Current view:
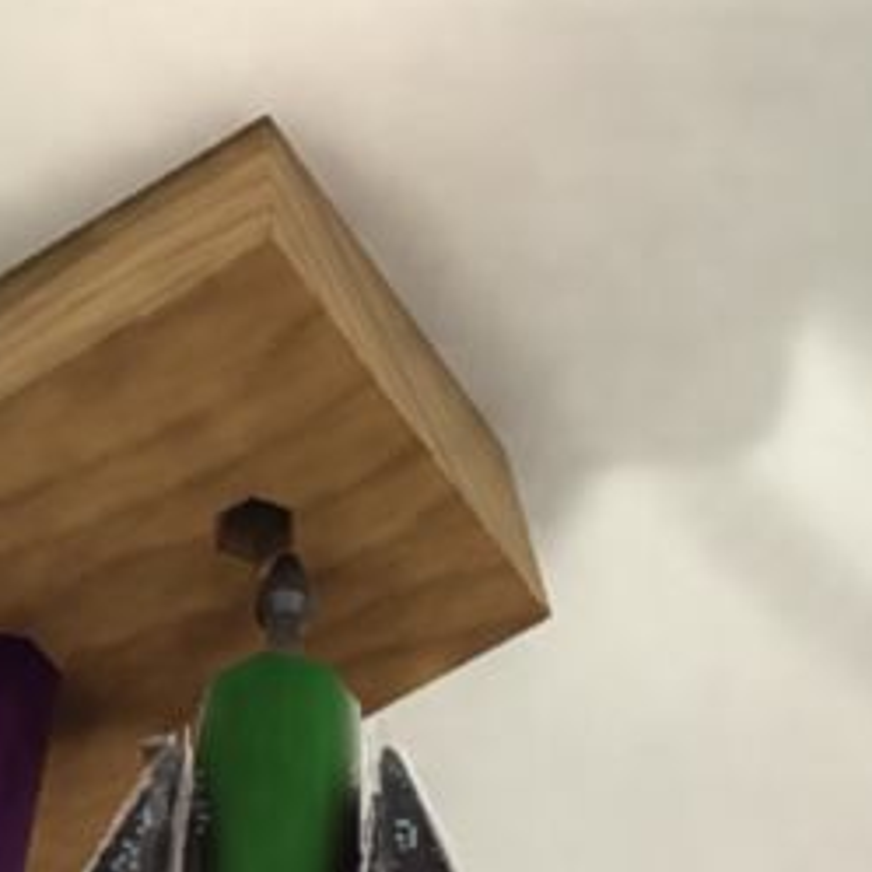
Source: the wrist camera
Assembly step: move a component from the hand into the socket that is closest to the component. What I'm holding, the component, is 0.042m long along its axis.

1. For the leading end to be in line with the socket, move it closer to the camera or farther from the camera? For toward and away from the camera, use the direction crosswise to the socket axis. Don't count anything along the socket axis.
Closer
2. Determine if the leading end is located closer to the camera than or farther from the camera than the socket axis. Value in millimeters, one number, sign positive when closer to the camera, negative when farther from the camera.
-1.7
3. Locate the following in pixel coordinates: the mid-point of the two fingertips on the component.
(272, 843)
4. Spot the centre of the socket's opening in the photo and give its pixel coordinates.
(254, 532)
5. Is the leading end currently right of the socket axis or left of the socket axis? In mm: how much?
2.7 mm right
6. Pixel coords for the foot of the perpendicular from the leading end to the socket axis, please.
(254, 542)
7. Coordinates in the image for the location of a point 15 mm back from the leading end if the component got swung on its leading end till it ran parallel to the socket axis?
(294, 698)
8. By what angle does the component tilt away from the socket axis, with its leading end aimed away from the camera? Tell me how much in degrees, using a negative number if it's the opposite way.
-1.0
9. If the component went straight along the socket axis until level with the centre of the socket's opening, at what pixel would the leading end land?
(288, 548)
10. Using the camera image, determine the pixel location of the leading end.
(288, 558)
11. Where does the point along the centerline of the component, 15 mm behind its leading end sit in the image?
(278, 702)
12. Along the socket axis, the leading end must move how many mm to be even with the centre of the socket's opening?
1.2 mm
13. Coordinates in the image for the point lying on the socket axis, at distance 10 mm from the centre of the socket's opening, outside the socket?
(256, 620)
